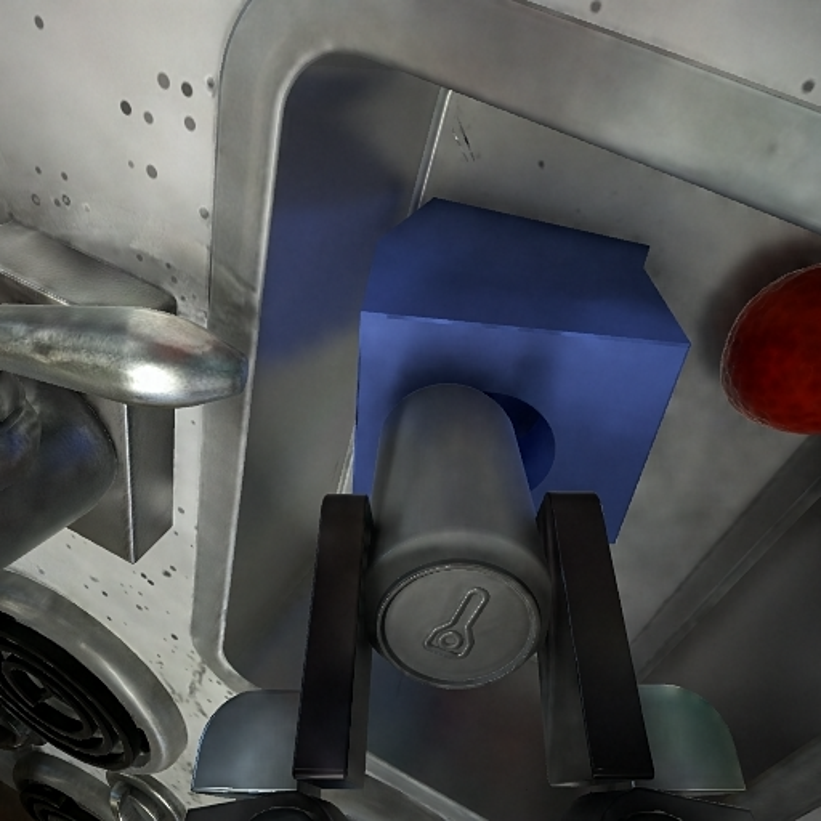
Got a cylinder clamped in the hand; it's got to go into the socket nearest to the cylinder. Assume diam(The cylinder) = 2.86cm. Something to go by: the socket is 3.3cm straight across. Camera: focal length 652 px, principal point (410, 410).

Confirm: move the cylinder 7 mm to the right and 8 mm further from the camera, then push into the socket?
No. Swing the cylinder's tail end 2° to the left and 9° further from the camera, pivoting on its leading end. Then make that move, and slide it straight in.
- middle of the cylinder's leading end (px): (446, 441)
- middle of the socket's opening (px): (480, 453)
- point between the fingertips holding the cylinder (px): (452, 519)
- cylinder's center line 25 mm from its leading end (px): (450, 508)
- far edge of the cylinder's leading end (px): (449, 496)
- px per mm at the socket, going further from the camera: 3.5
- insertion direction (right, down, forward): [0.05, -0.57, 0.82]
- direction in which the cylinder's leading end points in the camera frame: [0.02, -0.43, 0.90]
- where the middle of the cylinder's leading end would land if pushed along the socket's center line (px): (446, 427)
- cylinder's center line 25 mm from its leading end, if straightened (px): (446, 526)
